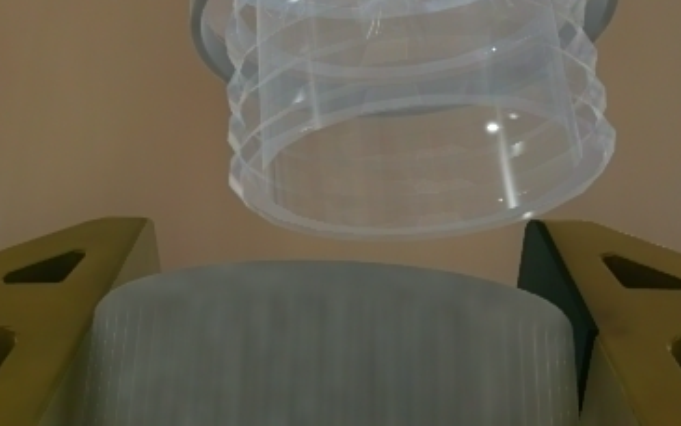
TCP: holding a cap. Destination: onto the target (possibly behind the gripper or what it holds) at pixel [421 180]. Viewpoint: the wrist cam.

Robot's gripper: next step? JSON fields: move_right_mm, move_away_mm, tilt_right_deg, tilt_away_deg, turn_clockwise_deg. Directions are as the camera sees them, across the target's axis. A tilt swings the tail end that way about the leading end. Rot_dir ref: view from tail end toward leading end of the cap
{"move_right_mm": 7.7, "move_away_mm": -5.0, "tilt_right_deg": 5, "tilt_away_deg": -1, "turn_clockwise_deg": 0}
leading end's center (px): [331, 328]
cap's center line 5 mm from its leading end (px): [329, 400]
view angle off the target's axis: 69°
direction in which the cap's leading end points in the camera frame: [0.04, -0.85, 0.52]
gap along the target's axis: 9.0 mm
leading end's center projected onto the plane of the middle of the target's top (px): [323, 212]
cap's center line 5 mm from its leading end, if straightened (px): [335, 399]
